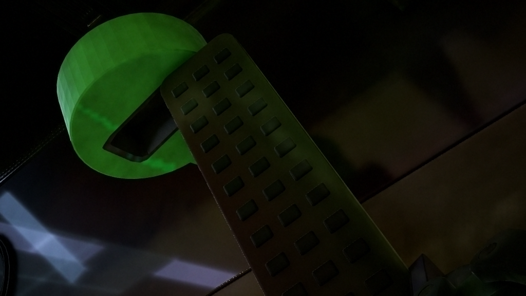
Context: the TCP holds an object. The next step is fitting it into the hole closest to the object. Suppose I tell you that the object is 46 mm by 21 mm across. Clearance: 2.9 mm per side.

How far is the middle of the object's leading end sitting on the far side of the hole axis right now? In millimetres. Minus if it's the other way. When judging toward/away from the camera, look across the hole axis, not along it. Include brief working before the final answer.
Leading end at [200, 66], hole at [157, 120]
Gap along the axis ≈ 2.3 mm
Pushed straight in, it lands at [198, 63]
Its miss has a component of 31.5 px closer to the camera
Scale that way ≈ 1.41 px/mm
Offset = 31.5 / 1.41 = 22.3 mm
So: -22.3
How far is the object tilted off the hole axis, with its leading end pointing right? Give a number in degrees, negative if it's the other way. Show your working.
Leading end at [200, 66]
50 mm back along its center line: [240, 129]
If it were straight, that would be at [240, 130]
The difference has a component of 0.7 px right
At about 2.22 px/mm, that's 0.7 / 2.22 = 0.3 mm
Its tail end leans asin(0.3 / 50) = 0° that way
So: 0
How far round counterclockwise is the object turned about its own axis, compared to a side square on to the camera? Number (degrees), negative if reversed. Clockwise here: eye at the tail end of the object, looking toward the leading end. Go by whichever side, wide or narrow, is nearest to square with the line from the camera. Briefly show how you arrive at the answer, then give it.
Across its leading end, its midline runs from [170, 90] to [230, 42]
Square to the camera, that would run from [167, 86] to [233, 45]
So it's rolled about 9° counterclockwise
So: 9
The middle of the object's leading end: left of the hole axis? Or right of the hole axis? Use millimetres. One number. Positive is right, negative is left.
33.2
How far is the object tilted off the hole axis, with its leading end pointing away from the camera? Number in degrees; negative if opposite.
1
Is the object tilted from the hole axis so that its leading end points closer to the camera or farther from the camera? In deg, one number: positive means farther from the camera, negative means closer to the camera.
1
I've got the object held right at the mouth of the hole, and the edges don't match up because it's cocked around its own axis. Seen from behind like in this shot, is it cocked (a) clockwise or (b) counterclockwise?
a
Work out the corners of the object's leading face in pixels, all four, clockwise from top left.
[160, 80], [221, 30], [239, 52], [181, 99]
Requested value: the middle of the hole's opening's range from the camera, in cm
28.2 cm
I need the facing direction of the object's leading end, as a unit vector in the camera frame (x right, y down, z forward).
[-0.43, -0.67, 0.61]
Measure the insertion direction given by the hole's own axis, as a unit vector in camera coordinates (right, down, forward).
[-0.43, -0.68, 0.60]
